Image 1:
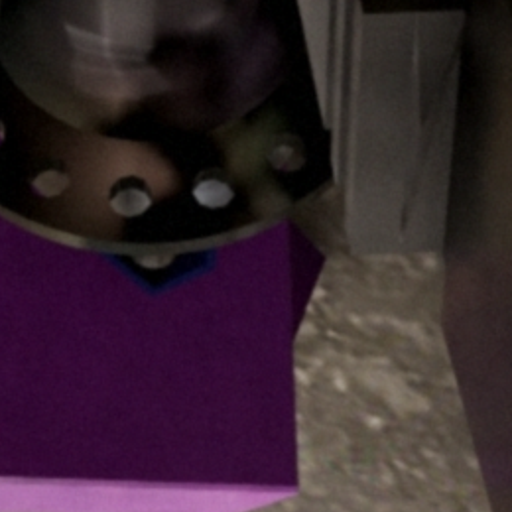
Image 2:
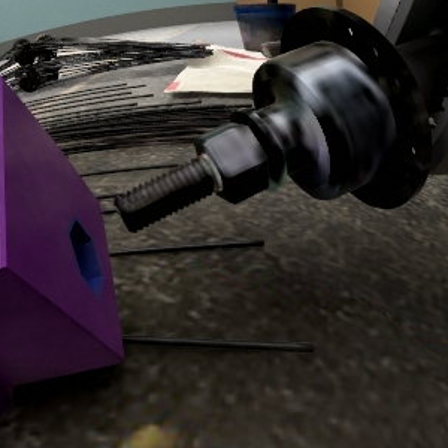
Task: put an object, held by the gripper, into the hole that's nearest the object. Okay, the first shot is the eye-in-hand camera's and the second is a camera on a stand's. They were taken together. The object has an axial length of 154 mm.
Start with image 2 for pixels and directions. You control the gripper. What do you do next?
Swing the object's tail end 9 degrees toward the bottom of the picture and 13 degrees to the near side, pivoting on its leading end. Move the object 5 mm toward the bottom of the picture and 2 mm to the far side. Then guide it straight in.
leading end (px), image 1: [154, 238]
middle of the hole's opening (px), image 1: [158, 224]
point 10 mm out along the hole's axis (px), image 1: [180, 199]
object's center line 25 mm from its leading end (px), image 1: [152, 144]
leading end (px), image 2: [121, 217]
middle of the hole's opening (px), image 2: [87, 256]
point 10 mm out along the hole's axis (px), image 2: [136, 240]
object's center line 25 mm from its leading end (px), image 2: [238, 159]
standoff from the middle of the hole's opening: 9 mm
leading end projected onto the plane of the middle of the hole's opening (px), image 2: [75, 233]
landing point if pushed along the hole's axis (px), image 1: [135, 259]
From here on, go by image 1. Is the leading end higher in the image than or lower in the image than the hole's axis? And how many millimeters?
4 mm lower
